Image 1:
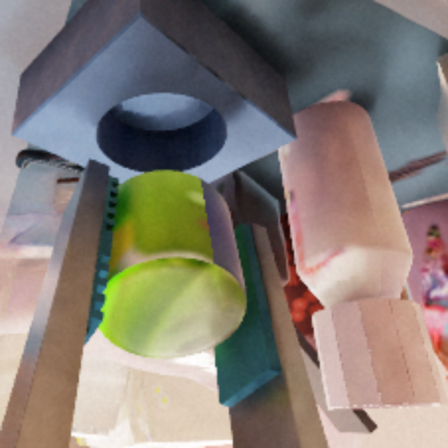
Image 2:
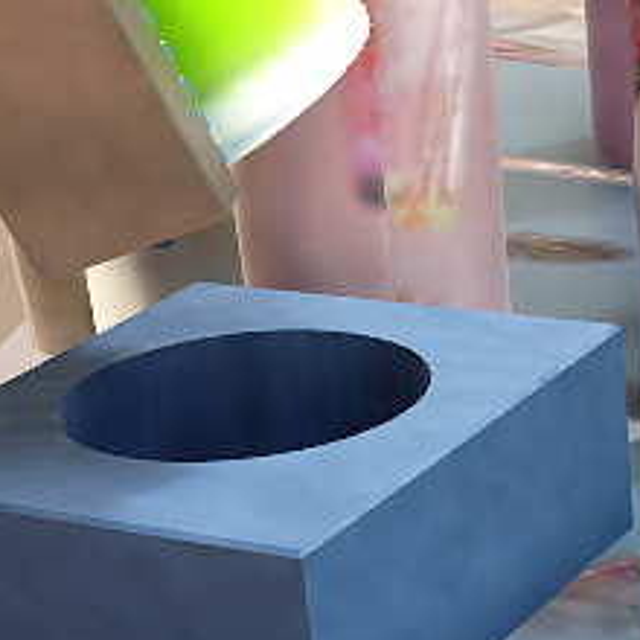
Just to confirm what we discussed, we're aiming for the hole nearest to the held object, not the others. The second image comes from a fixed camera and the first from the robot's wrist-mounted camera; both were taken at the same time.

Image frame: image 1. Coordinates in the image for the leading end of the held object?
(163, 226)
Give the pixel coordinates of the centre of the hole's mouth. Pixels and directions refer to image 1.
(161, 139)
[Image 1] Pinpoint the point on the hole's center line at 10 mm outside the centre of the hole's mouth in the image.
(162, 164)
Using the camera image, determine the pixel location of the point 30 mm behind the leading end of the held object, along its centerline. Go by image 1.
(170, 302)
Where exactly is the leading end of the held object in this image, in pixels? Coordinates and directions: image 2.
(218, 120)
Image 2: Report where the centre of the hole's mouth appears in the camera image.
(244, 391)
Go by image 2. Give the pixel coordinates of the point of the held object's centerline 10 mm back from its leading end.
(167, 45)
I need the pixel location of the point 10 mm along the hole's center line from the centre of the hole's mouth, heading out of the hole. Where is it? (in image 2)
(233, 309)
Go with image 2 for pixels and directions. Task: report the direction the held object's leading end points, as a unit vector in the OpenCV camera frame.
[0.50, 0.74, 0.46]
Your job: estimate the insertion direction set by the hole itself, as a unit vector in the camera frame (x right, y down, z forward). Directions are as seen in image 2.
[0.06, 0.91, 0.42]
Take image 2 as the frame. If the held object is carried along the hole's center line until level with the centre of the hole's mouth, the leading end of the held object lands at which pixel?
(253, 390)
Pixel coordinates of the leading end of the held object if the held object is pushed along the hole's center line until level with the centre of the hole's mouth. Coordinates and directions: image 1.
(160, 140)
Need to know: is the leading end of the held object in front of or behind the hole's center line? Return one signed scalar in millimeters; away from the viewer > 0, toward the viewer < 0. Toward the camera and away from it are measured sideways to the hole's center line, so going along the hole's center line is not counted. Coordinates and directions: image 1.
+1.0
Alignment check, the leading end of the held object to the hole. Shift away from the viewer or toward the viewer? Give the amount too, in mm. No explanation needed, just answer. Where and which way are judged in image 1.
toward, 1.0 mm
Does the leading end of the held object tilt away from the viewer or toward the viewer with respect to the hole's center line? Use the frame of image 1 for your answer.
away
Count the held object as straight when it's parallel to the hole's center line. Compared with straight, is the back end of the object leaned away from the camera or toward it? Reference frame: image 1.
Toward the camera
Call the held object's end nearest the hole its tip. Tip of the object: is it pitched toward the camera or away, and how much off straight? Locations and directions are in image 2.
Away, 1.9°
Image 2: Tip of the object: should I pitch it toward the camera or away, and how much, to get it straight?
Toward, 1.9°
